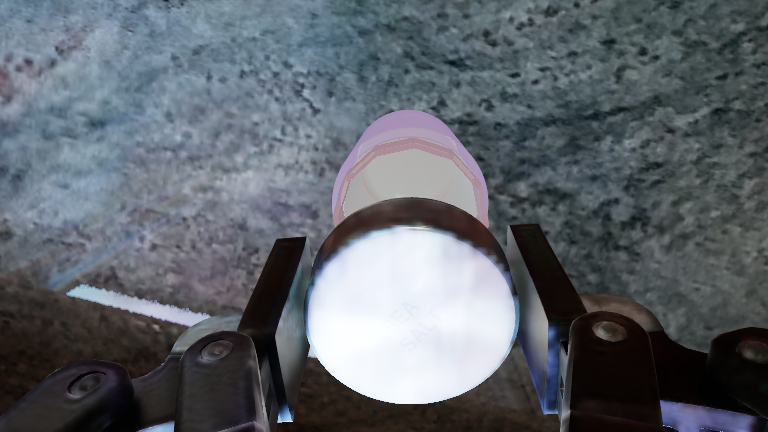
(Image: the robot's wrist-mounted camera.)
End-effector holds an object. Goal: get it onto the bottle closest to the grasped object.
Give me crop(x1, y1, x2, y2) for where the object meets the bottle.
crop(240, 0, 670, 430)
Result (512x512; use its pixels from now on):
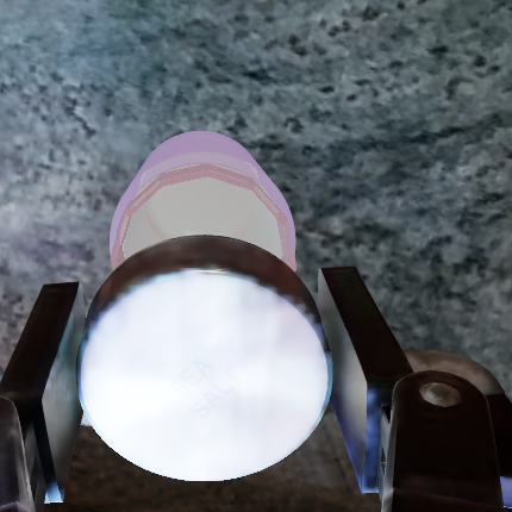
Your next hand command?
Swing the object's back end 10 degrees to the near side, pivoting on its leading end. Move the object 0.1 cm right and 1.1 cm to the near side. Then guide it straight on.
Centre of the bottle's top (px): [203, 263]
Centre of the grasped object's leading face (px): [202, 341]
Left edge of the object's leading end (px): [86, 344]
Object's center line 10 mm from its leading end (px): [203, 371]
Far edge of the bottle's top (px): [206, 349]
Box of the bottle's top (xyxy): [112, 171, 295, 348]
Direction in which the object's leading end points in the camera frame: [0.03, -0.42, 0.91]
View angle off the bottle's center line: 15 degrees
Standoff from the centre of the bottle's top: 1.5 cm
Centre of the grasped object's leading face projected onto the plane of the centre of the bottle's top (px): [201, 315]
